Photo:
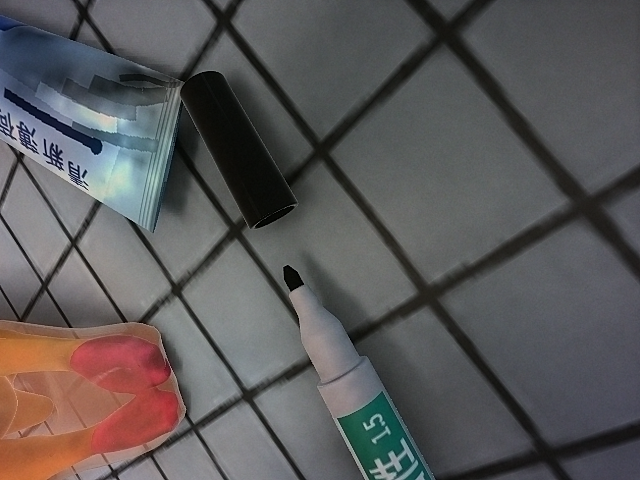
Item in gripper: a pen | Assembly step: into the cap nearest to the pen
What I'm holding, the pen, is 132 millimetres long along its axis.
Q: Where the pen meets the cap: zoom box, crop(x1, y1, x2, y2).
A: crop(190, 170, 400, 380)
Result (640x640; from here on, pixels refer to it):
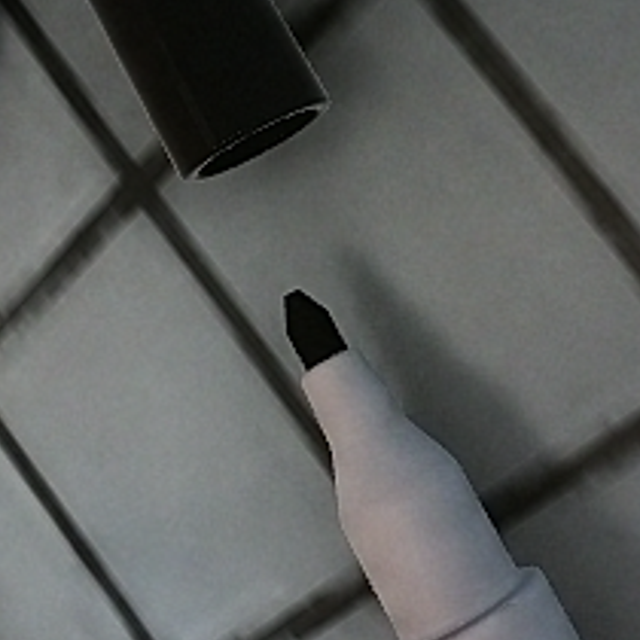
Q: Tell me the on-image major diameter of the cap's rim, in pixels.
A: 134 px
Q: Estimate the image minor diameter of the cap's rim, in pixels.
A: 20 px
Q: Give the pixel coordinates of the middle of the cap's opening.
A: (258, 143)
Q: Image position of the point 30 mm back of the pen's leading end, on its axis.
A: (455, 596)
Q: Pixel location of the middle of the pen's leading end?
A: (291, 293)
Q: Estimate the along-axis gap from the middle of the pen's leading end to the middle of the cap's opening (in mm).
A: 13 mm
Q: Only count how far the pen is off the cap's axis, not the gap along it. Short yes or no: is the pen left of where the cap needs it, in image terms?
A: Yes
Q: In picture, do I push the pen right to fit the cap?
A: Yes
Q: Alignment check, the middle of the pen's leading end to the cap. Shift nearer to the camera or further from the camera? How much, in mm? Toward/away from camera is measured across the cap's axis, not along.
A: nearer, 2 mm
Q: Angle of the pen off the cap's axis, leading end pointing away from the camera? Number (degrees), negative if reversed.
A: +8
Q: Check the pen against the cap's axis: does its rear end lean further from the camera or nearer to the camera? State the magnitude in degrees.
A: nearer, 8°
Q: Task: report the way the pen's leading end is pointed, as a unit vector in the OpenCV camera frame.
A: [-0.49, -0.86, 0.17]
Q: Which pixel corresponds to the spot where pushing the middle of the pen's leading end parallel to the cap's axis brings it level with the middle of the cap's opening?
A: (222, 168)
